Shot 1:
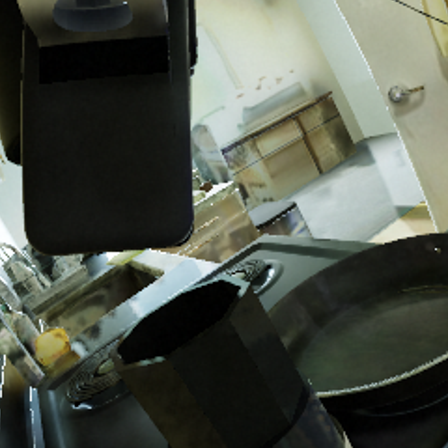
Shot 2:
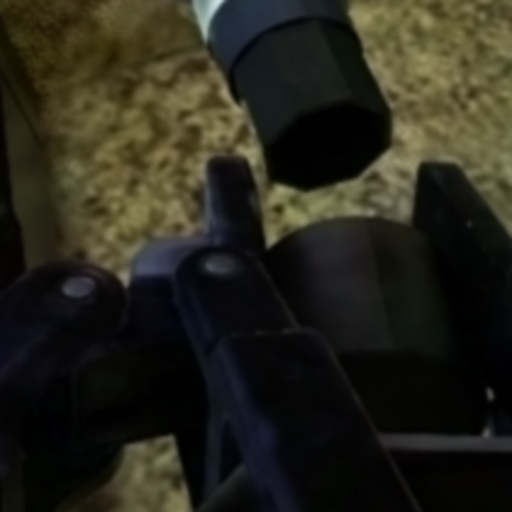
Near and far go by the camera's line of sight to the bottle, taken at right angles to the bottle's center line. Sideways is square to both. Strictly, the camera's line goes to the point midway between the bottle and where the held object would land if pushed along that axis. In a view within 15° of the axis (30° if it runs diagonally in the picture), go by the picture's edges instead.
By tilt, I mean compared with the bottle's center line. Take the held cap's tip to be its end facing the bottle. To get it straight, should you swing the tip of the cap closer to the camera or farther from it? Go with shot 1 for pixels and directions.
farther

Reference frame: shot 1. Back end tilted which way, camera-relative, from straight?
Away from the camera.

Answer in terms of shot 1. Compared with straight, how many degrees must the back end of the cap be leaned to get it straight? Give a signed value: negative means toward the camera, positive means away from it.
-12°

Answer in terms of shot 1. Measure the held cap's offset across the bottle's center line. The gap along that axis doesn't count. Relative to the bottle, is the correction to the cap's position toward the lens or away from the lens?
Toward the lens

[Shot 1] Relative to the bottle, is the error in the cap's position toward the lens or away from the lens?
Away from the lens

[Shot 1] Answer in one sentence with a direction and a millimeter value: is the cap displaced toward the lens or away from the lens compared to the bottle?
It is displaced 7.7 mm away from the lens.

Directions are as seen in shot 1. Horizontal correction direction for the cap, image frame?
left

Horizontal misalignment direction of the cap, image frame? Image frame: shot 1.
right

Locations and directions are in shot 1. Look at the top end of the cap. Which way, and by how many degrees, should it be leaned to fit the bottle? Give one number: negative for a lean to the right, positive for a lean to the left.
+11°
